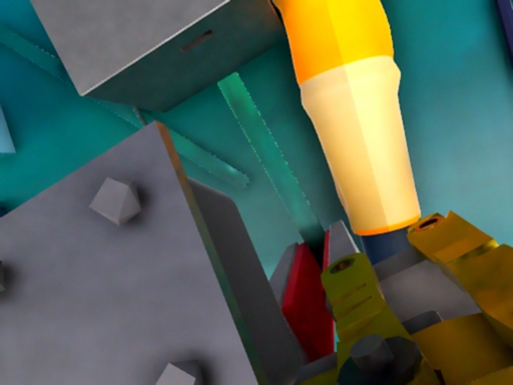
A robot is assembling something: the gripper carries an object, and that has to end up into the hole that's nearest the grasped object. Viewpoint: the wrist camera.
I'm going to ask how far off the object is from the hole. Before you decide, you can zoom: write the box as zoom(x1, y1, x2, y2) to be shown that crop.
zoom(150, 0, 320, 170)
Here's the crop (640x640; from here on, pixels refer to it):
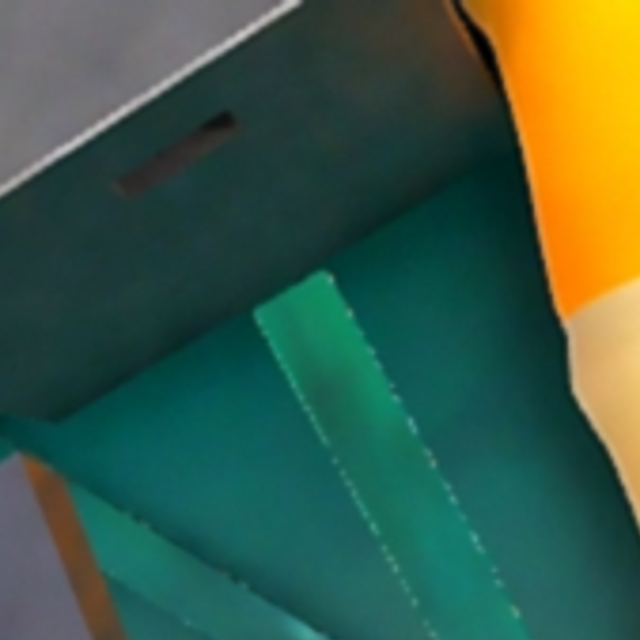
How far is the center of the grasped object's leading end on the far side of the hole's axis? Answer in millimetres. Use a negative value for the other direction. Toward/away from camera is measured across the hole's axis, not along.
2
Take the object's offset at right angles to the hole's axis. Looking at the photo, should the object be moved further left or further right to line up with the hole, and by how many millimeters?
Further left, 3 mm
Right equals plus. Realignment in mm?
-3 mm
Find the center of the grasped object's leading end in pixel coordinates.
(289, 290)
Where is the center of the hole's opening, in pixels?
(177, 157)
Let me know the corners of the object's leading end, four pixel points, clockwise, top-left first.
(251, 310), (324, 267), (327, 270), (255, 313)
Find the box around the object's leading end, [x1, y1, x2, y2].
[251, 267, 327, 313]
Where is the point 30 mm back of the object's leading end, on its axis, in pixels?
(442, 566)
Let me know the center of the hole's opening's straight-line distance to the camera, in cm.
17.5 cm
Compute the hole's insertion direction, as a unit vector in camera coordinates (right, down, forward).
[-0.47, -0.88, 0.02]
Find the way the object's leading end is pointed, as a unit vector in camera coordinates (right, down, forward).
[-0.48, -0.88, 0.02]
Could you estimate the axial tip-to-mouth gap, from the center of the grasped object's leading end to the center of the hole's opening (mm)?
16 mm
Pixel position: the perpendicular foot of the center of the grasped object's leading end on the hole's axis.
(255, 303)
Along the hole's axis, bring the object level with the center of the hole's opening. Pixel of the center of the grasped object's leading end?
(212, 146)
